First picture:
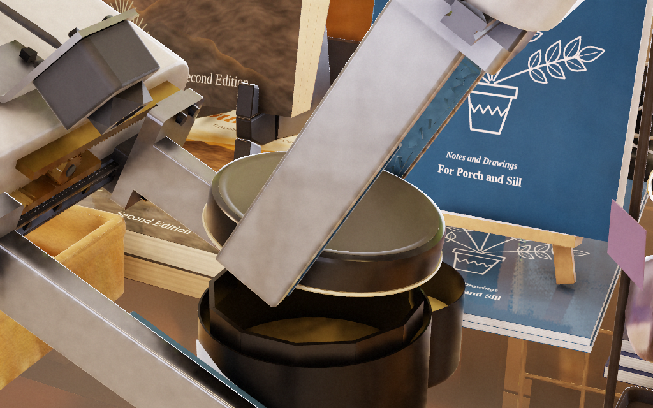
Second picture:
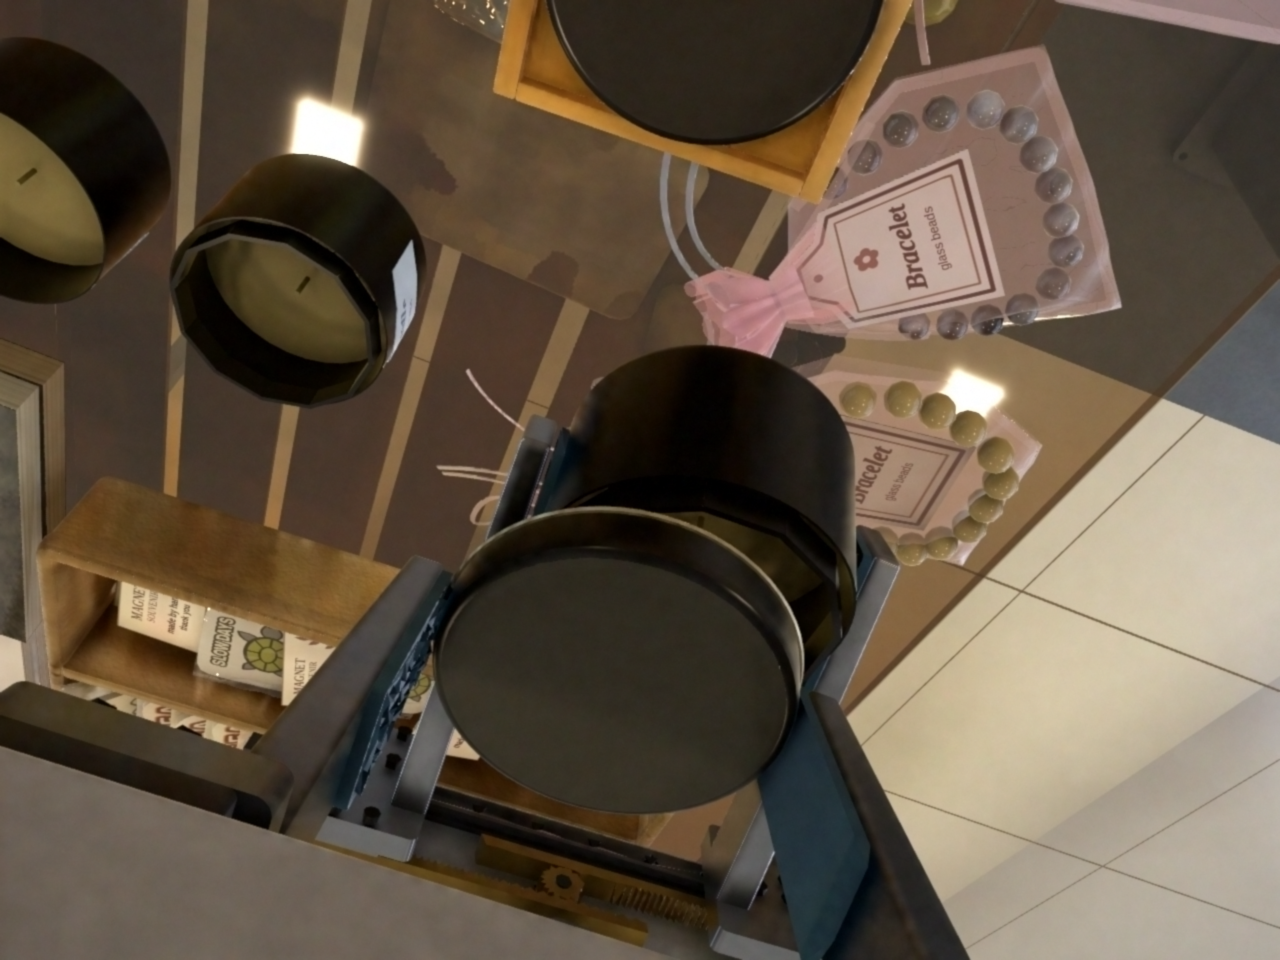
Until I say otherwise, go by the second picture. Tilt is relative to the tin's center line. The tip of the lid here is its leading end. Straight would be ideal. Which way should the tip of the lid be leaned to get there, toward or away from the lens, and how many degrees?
Toward the lens, 10°

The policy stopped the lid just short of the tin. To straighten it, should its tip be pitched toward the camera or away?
Its tip should be pitched toward the camera.

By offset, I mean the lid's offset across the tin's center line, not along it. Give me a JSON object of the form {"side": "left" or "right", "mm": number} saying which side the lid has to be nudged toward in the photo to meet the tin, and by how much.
{"side": "right", "mm": 11.2}

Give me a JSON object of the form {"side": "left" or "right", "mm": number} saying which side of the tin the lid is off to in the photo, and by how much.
{"side": "left", "mm": 11.2}

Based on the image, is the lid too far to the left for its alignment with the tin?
Yes
